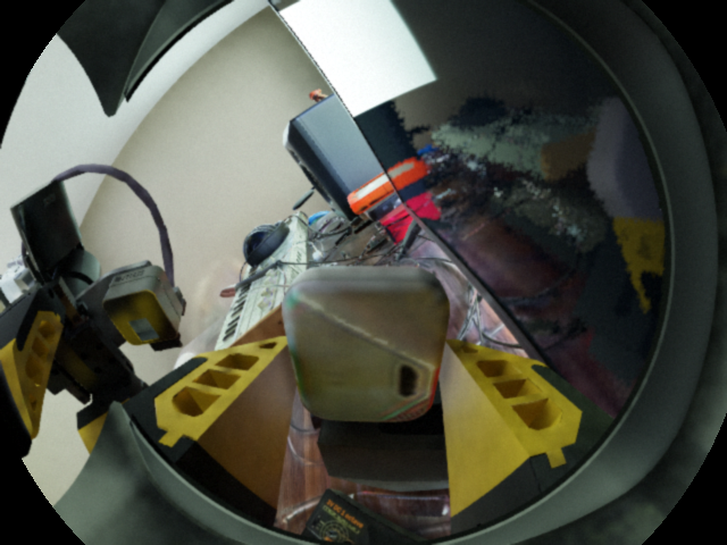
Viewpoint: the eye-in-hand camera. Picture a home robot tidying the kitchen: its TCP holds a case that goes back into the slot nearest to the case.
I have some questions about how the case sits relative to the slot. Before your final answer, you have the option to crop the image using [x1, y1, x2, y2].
[220, 150, 600, 530]
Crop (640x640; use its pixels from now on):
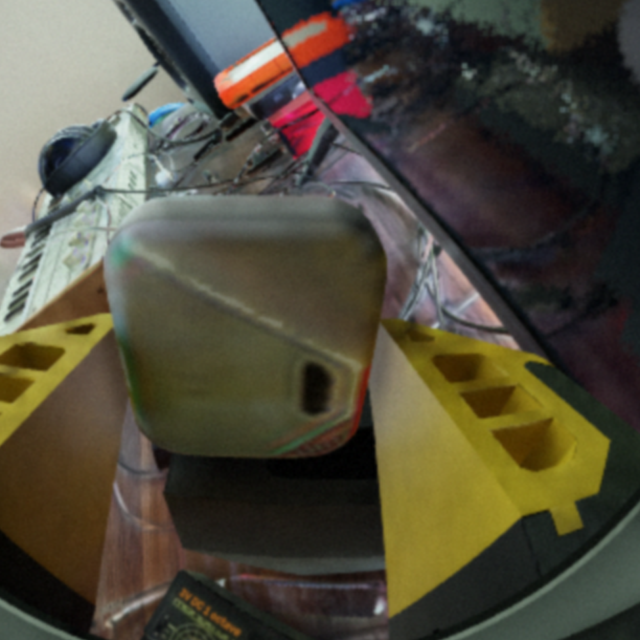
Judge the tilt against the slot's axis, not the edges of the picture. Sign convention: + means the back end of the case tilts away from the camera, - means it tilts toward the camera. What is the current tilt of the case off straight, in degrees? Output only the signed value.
+7
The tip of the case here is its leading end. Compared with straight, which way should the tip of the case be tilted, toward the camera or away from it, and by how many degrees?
Away from the camera, 7°
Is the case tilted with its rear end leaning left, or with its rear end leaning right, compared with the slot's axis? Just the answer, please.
left
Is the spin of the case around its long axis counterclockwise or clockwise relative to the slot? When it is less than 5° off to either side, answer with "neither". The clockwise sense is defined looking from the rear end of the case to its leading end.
neither
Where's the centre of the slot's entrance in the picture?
[367, 452]
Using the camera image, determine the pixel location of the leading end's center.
[246, 439]
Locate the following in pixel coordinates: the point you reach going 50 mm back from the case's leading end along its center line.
[245, 275]
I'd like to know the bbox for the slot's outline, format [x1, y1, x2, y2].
[264, 423, 466, 477]
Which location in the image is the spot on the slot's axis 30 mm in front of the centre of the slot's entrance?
[395, 386]
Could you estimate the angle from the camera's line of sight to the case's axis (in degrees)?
38°
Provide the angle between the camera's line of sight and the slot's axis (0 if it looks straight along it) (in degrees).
32°
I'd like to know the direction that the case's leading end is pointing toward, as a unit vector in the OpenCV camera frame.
[0.01, 0.93, 0.38]
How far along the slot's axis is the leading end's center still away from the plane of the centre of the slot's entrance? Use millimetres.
4.6 mm
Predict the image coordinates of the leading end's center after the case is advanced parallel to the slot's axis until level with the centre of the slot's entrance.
[246, 447]
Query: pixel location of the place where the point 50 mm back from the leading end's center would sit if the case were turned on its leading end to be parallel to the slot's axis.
[250, 297]
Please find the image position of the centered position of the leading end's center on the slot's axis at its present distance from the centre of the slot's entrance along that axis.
[371, 444]
